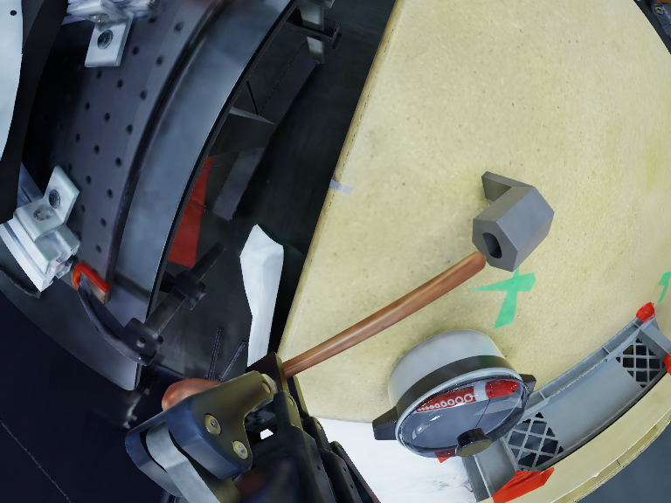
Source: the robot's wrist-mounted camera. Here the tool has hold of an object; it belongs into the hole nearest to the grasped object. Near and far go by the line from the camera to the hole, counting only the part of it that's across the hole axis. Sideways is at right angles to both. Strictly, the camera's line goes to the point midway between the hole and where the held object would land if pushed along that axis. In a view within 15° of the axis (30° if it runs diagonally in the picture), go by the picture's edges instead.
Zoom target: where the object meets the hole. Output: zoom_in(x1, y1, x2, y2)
zoom_in(430, 220, 530, 320)
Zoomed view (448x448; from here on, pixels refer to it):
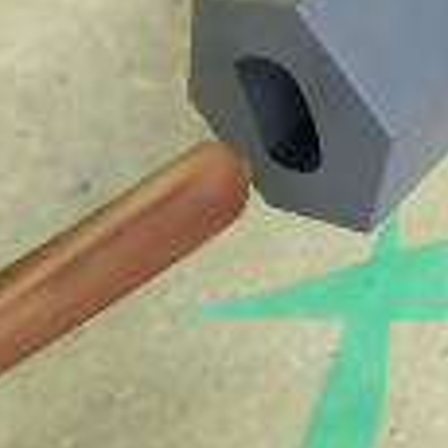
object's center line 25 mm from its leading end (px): (89, 268)

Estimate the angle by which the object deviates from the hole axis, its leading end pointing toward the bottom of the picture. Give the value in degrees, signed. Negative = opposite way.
7

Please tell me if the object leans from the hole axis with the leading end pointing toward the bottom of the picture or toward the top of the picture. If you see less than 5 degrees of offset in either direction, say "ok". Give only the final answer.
down
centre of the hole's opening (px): (281, 116)

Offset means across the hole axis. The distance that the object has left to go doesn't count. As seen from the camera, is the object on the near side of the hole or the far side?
far
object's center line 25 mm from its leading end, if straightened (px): (110, 281)

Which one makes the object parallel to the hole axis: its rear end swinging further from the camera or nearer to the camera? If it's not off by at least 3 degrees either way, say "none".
nearer

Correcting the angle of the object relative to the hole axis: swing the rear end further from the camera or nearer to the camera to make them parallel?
nearer
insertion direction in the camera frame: [0.82, -0.55, 0.14]
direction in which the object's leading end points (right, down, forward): [0.86, -0.50, -0.03]
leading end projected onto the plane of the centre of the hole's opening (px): (275, 136)

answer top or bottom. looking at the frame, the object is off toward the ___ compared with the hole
bottom
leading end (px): (246, 163)
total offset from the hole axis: 4.4 mm
